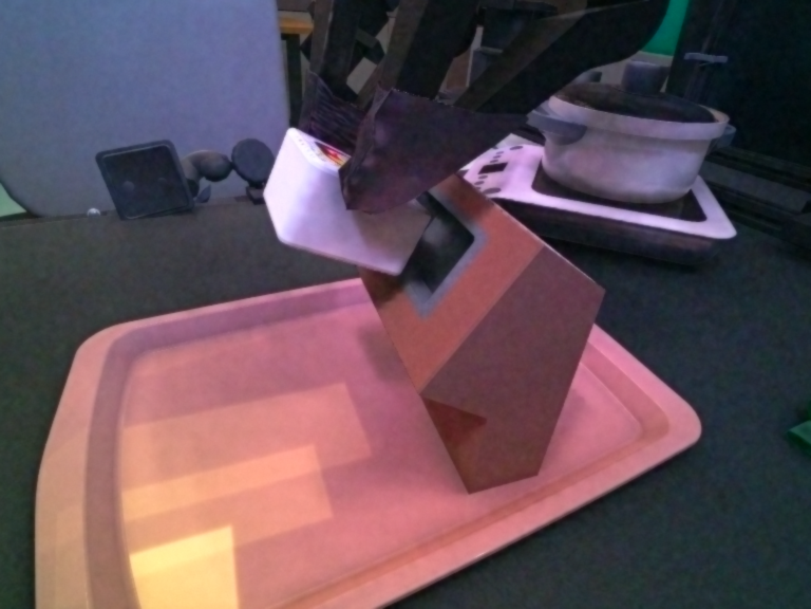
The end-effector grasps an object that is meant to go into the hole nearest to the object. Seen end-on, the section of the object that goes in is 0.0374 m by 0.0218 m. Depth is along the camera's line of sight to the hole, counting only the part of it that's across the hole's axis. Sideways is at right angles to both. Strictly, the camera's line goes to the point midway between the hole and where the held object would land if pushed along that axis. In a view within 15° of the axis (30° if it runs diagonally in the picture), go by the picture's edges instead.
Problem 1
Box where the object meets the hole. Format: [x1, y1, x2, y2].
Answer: [210, 50, 550, 390]
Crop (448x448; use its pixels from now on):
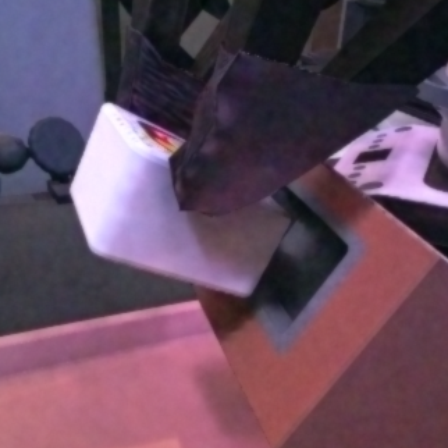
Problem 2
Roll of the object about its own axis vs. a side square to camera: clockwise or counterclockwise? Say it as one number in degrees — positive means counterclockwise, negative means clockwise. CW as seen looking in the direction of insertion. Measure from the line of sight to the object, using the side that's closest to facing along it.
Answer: -13
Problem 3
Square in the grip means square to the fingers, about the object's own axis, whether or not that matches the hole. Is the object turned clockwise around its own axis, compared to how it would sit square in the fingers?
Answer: Yes
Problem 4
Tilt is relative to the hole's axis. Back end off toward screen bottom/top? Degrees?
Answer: Toward screen bottom, 8°
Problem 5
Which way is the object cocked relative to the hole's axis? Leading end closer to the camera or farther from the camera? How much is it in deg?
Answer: 1° closer
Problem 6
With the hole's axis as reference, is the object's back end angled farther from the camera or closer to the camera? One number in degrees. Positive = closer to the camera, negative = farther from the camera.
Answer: -1
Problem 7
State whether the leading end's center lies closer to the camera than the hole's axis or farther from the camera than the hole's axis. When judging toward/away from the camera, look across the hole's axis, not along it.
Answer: Farther
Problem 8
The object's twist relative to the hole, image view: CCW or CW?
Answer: CCW
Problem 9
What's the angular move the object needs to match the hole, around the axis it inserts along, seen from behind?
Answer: 2 degrees clockwise
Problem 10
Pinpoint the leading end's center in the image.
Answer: [246, 229]
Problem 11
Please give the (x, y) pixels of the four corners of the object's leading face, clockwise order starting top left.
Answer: [241, 166], [297, 218], [252, 301], [206, 237]
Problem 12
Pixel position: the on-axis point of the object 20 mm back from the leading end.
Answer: [172, 200]
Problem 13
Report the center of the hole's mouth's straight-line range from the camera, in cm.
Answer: 14.4 cm
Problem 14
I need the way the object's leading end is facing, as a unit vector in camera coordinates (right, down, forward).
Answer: [0.82, 0.24, 0.53]
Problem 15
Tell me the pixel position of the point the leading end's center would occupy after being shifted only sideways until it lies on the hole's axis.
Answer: [263, 241]
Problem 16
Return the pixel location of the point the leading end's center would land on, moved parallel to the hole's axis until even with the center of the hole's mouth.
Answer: [264, 240]
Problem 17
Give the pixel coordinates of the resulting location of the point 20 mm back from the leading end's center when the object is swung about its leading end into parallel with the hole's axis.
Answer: [178, 188]
